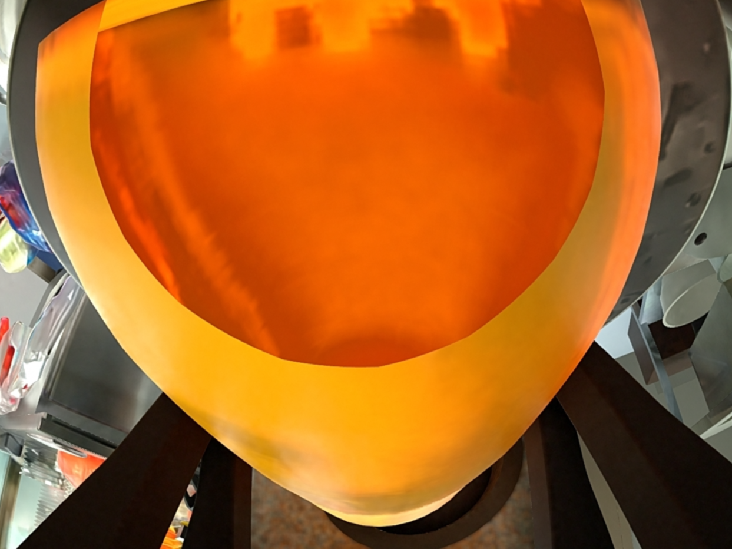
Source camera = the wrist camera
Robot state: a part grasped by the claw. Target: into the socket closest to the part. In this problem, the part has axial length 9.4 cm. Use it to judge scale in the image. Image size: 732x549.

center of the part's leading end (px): (388, 445)
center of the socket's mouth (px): (417, 455)
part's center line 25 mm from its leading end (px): (384, 399)
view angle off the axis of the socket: 11.9 degrees
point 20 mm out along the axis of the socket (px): (419, 439)
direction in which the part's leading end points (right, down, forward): [0.09, 0.74, 0.66]
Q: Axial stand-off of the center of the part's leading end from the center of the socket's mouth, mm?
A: Unclear from nearly end-on: probably 11 to 24 mm. A look from the side would help.
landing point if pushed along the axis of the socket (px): (391, 458)
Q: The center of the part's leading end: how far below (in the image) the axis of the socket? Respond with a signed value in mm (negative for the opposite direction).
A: 0.2
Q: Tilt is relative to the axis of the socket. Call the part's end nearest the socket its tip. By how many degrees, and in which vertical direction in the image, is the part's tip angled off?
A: 7.8° down
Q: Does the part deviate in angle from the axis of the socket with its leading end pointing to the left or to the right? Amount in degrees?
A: 1.3 degrees left
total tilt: 7.9 degrees
